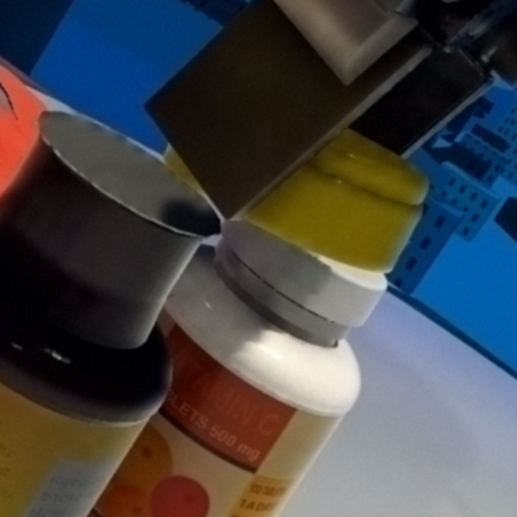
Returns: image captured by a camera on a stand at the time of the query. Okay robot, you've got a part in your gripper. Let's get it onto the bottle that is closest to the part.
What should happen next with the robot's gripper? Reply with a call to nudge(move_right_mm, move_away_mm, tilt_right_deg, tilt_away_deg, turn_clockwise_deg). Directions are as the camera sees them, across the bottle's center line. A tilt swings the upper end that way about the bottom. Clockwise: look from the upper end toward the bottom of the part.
nudge(-23.3, 5.8, 7, -4, 0)

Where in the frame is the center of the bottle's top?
(130, 170)

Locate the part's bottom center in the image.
(276, 209)

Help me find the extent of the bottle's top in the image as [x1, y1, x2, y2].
[38, 110, 221, 236]

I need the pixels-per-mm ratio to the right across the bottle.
6.0

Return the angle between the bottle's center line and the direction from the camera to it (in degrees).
75 degrees

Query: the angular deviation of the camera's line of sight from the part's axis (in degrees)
81 degrees

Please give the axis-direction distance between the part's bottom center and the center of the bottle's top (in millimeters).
9.4 mm

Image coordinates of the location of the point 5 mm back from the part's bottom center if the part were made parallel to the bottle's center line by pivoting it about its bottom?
(293, 183)

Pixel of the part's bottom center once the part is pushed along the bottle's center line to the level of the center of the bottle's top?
(245, 258)
